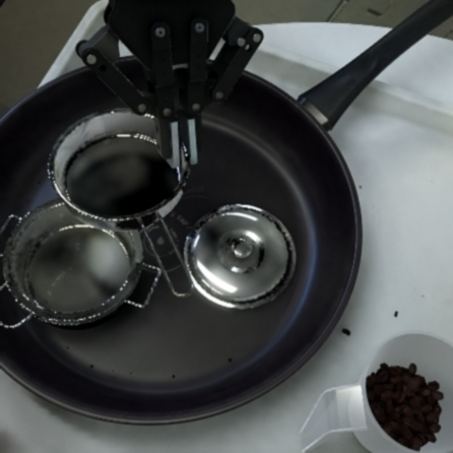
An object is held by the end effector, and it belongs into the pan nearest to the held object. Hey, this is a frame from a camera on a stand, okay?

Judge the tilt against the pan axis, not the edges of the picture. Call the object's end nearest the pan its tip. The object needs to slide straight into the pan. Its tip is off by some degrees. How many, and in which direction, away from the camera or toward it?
6 degrees, toward the camera.
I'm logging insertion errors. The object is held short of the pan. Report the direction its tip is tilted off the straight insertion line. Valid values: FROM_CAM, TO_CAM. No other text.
TO_CAM
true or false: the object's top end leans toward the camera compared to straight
false
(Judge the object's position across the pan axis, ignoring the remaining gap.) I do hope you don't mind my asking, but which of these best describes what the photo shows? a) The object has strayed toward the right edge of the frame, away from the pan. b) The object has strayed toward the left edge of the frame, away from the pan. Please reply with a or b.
b
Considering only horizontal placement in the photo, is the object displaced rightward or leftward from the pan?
It's displaced leftward.
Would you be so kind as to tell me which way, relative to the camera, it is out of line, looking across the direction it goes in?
Away from the camera
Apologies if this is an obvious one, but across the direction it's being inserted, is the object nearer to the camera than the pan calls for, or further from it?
further
